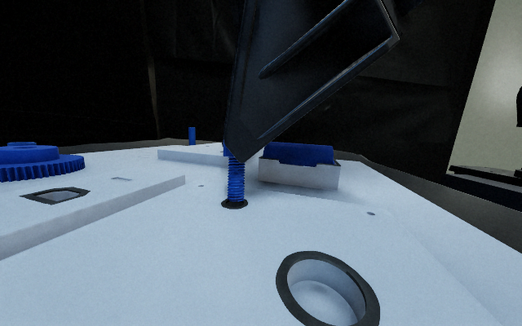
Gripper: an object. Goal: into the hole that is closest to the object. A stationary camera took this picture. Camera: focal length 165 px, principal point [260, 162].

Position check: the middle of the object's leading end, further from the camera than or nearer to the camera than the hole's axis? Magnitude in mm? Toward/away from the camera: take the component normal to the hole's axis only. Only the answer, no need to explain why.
further, 0.1 mm
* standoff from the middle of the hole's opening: 1.7 mm
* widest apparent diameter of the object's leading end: 18 px
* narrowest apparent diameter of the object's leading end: 4 px
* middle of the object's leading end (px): [235, 199]
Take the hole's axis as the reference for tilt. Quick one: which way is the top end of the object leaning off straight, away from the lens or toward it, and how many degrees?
Away from the lens, 10.6°
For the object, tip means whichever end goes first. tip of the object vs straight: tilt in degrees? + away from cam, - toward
-10.6°
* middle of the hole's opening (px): [234, 202]
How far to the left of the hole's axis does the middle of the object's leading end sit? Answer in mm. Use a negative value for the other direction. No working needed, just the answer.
-0.3
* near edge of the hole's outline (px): [234, 207]
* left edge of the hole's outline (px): [225, 203]
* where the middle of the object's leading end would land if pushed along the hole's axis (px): [235, 202]
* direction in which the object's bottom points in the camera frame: [-0.03, 1.00, 0.01]
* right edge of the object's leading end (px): [244, 199]
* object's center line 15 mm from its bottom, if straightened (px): [236, 168]
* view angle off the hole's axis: 65.1 degrees
